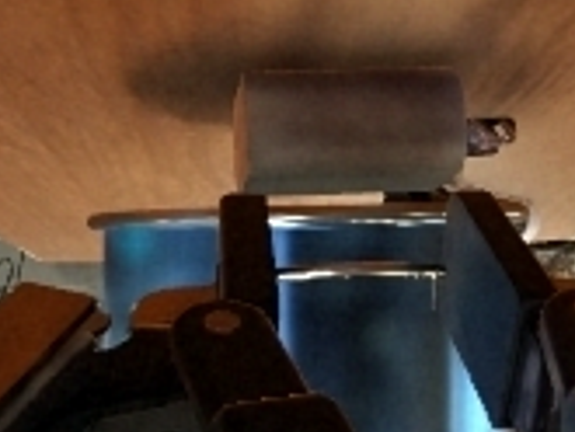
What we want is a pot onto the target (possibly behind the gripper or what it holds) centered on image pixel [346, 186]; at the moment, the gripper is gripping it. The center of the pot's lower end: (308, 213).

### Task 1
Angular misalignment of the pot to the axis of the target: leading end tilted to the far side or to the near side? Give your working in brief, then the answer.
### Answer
If it were straight, the pot would be seen about 82° from end-on
It's seen about 88° from end-on
Its rear end leans 88 - 82 = 6° to the far side, so its leading end points to the near side
Answer: Near side
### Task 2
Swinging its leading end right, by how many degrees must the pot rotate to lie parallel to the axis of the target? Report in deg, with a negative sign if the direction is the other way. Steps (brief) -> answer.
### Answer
Leading end at (308, 213)
30 mm back along its center line: (309, 349)
If it were straight, that would be at (313, 350)
The difference has a component of 4.7 px left
At about 4.6 px/mm, that's 4.7 / 4.6 = 1.0 mm
Its rear end leans asin(1.0 / 30) = 2° that way, so its leading end points right
Answer: -2
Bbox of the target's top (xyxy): [235, 170, 467, 200]
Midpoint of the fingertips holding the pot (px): (351, 244)
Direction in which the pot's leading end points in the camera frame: [0.00, -0.98, 0.19]
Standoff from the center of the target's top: 5.9 mm
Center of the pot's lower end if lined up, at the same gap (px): (347, 212)
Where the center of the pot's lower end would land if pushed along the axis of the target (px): (306, 187)
